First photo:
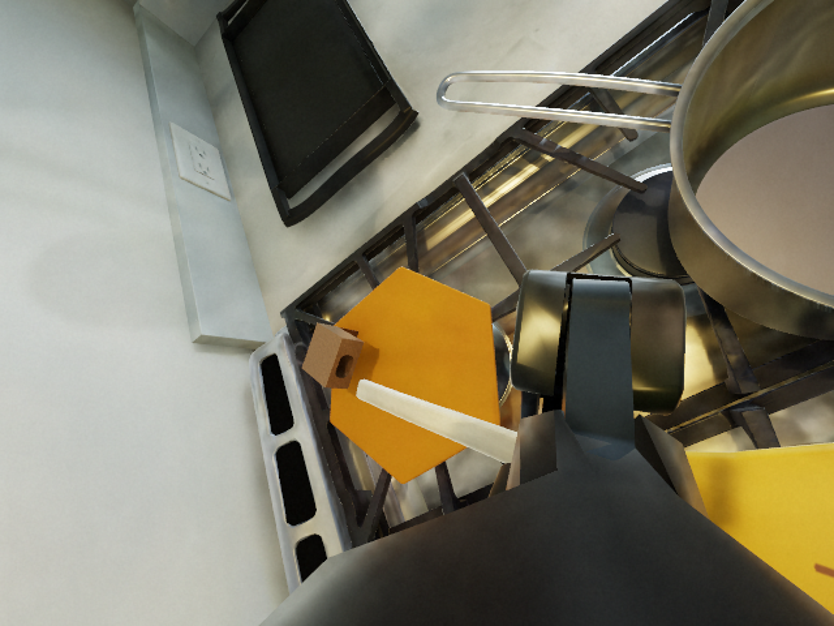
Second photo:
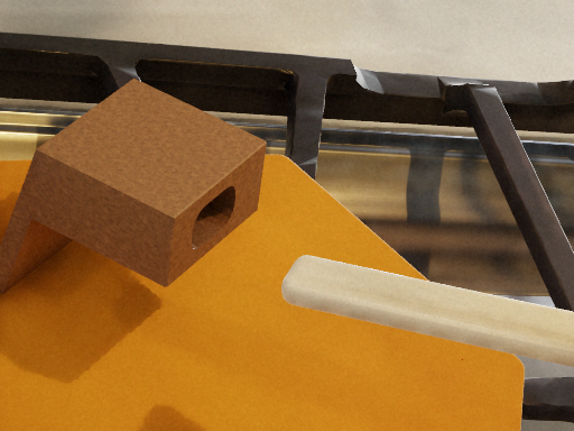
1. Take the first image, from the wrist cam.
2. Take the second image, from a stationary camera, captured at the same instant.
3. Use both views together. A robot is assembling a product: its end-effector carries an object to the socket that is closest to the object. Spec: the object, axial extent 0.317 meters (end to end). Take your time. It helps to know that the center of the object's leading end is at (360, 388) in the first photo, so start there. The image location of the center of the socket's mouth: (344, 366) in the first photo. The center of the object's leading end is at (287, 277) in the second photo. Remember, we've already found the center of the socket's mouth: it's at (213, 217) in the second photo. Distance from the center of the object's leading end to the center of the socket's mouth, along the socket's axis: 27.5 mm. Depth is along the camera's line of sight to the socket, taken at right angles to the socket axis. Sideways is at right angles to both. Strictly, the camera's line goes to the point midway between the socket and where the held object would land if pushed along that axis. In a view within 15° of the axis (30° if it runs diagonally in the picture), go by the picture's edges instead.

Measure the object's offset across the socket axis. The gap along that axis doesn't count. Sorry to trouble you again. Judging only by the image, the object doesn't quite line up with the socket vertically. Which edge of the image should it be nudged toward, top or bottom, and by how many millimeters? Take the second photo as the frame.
Top, 5.1 mm
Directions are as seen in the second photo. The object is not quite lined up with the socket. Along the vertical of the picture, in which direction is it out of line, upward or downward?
Downward
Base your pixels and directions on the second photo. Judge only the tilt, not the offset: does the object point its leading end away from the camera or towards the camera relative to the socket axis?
Towards
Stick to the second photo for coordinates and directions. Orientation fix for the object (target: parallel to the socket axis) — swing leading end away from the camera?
Yes
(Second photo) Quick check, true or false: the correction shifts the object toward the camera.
False
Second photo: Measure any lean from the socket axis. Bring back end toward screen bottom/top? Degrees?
Toward screen bottom, 13°
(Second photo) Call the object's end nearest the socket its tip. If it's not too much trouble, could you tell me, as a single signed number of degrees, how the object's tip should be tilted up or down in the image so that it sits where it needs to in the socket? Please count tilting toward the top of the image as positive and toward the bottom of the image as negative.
+13°
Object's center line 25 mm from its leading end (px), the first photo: (377, 395)
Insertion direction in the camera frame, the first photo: [-0.66, -0.26, 0.71]
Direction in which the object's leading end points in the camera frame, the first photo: [-0.63, -0.04, 0.78]
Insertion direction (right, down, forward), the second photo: [-0.84, -0.41, 0.36]
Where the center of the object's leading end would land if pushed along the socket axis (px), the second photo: (198, 232)
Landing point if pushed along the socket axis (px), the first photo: (342, 374)
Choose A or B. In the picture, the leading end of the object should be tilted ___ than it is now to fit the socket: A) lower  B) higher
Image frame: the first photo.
B
